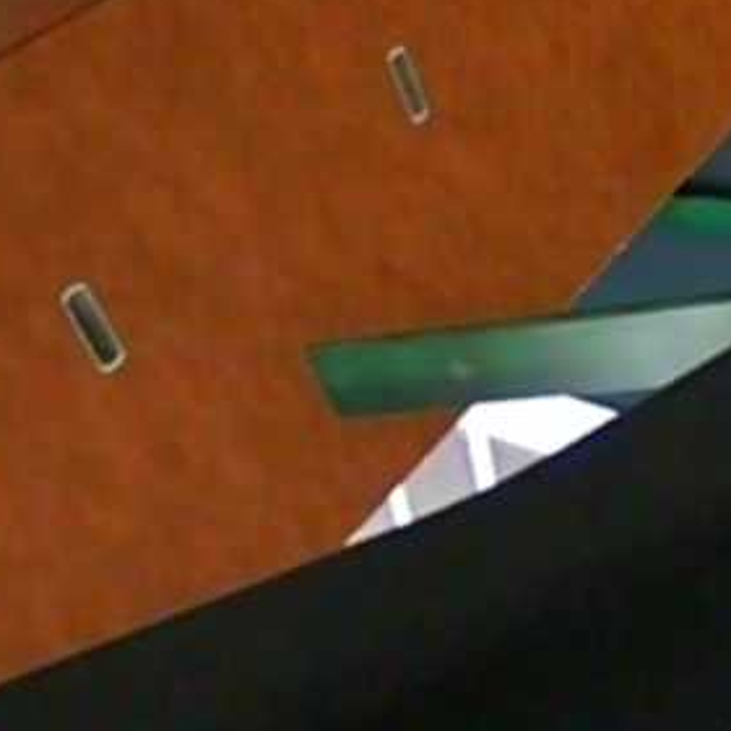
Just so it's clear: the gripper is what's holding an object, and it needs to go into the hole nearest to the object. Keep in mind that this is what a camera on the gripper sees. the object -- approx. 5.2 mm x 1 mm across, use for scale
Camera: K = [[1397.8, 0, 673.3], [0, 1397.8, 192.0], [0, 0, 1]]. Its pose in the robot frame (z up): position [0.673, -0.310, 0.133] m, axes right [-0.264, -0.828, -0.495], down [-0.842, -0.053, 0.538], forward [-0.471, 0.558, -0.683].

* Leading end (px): (325, 381)
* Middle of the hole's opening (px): (93, 328)
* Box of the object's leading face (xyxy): [302, 344, 346, 418]
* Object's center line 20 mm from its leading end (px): (635, 347)
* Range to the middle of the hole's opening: 10.1 cm
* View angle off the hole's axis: 34 degrees
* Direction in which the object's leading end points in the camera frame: [-0.90, 0.14, 0.40]
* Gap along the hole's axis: 22.6 mm
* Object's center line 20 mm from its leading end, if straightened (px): (603, 433)
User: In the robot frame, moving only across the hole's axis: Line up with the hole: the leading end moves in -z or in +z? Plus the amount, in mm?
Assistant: -z, 0.5 mm
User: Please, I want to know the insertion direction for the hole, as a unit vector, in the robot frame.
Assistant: [0.00, 1.00, 0.00]
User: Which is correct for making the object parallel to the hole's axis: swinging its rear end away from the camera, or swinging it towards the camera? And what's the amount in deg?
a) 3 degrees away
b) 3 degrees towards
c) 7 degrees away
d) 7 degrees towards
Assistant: d
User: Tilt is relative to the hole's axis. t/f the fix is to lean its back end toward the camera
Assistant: true
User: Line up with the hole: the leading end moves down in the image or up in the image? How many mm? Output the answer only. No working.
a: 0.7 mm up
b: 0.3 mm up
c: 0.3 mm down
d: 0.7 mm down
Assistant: a
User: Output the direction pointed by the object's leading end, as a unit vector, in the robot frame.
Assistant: [-0.07, 0.97, 0.25]
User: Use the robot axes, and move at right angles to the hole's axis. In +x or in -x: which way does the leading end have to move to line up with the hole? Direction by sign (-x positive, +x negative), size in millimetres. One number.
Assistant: -0.5
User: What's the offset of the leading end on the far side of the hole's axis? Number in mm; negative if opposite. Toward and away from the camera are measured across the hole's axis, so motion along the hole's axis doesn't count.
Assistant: 0.0
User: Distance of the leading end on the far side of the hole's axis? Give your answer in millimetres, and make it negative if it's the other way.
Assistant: 0.0
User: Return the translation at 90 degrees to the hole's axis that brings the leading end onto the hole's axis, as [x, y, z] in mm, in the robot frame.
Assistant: [0.5, 0.0, -0.5]
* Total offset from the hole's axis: 0.7 mm
